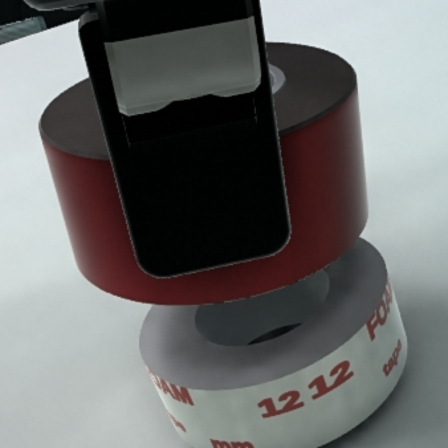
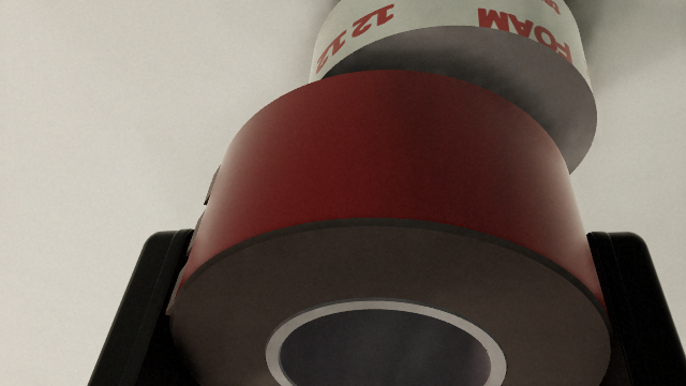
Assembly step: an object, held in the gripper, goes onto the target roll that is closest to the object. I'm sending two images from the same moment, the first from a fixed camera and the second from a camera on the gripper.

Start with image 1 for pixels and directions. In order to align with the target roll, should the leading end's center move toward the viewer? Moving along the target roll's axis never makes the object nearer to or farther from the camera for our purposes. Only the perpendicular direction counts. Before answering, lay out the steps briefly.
Image 1: leading end at (223, 221), target roll at (261, 299)
Image 2: leading end at (387, 215), target roll at (443, 141)
Let g be the gap along the axis, d the offset away from image 1's camera, and s the offset to the right in image 1
s ≈ -1.5 mm
In image 1 it looks 15.6 mm out along the axis: 0.85 g + 0.53 d = 15.6
In image 2 it looks -8.7 mm across the axis (right is positive): -1.0 d - 0.04 s = -8.7
Solving: g = 12.9 mm, d = 8.8 mm
So: Yes
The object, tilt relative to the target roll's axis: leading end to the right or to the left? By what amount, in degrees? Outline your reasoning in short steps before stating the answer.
Leading end at (223, 221)
10 mm back along its center line: (214, 171)
If it were straight, that would be at (204, 173)
The difference has a component of 9.3 px to the right
At about 5.74 px/mm, that's 9.3 / 5.74 = 1.6 mm
Its tail end leans asin(1.6 / 10) = 9° that way, so its leading end points to the left
So: Left, 9 degrees
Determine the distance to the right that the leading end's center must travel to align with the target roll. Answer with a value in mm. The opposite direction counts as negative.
1.5
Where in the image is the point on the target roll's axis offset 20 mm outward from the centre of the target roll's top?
(225, 204)
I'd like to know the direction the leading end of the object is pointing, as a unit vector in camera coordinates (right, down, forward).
[0.11, 0.89, 0.44]
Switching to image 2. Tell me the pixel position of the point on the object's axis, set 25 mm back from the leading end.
(381, 364)
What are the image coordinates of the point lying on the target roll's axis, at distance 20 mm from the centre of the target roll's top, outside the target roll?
(446, 249)
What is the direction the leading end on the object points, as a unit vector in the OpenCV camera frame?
[0.08, -0.70, 0.70]
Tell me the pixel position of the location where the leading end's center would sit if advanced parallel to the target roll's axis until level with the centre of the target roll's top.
(390, 150)
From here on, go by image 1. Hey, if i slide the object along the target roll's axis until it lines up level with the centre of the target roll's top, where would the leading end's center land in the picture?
(245, 278)
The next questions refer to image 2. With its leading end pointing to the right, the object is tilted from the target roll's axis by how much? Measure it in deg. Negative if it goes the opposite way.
-1
